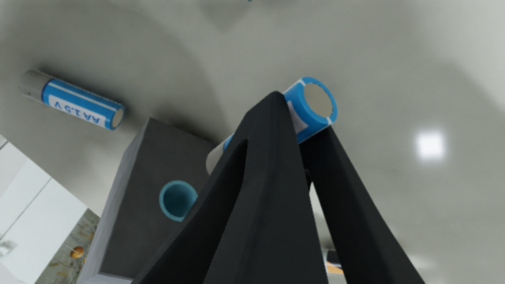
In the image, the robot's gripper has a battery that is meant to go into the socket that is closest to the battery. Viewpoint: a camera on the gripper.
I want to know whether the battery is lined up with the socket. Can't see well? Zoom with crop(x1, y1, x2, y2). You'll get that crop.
crop(120, 64, 340, 284)
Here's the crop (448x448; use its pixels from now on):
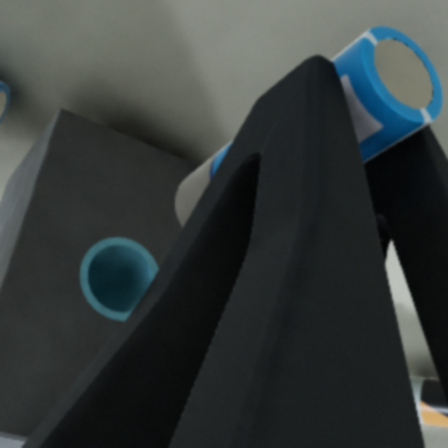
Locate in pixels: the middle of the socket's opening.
[121, 277]
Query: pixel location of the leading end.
[205, 212]
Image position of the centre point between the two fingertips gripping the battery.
[341, 104]
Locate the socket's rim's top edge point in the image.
[125, 245]
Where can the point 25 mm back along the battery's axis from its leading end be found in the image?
[287, 154]
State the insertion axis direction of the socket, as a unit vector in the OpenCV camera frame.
[-0.56, 0.41, 0.72]
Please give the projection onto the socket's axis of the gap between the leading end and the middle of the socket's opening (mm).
34
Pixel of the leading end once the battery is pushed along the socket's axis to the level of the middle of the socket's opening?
[126, 270]
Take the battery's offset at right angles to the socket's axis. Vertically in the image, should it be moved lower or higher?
Lower
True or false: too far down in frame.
False
